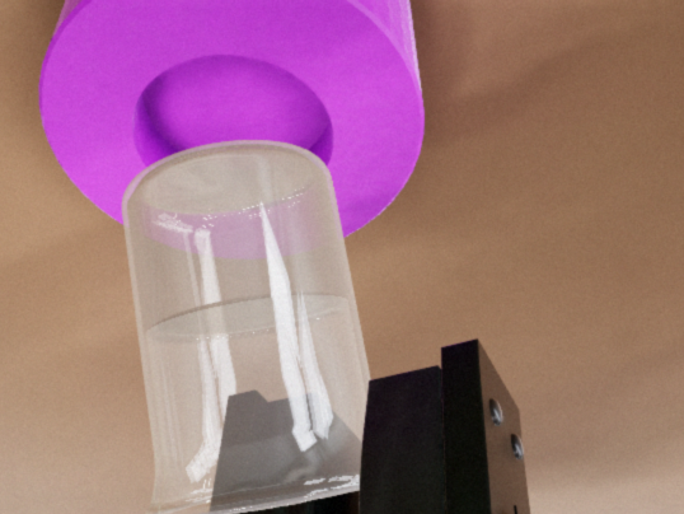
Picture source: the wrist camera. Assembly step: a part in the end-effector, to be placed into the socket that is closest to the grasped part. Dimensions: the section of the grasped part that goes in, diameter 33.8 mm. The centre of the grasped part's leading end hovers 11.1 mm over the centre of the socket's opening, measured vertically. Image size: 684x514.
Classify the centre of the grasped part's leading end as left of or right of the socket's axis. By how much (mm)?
Left, 1 mm
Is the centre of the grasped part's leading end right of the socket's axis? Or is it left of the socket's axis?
Left
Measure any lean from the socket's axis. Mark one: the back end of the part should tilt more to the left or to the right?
left
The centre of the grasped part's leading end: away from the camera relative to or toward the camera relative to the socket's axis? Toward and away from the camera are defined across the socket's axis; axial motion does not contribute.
Toward
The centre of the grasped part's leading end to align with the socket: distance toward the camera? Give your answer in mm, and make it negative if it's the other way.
-2
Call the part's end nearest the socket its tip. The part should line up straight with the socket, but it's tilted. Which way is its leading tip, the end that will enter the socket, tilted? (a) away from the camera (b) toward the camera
b
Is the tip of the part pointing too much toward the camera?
Yes
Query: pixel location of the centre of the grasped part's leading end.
(224,177)
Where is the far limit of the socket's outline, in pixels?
(225,209)
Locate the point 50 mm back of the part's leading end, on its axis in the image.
(276,491)
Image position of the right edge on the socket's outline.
(331,154)
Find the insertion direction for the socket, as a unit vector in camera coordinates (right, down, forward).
[0.02, -0.81, 0.58]
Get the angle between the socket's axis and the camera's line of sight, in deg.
42°
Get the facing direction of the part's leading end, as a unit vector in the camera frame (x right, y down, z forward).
[-0.17, -0.97, 0.19]
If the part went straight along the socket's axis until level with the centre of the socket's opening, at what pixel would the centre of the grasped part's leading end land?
(229,131)
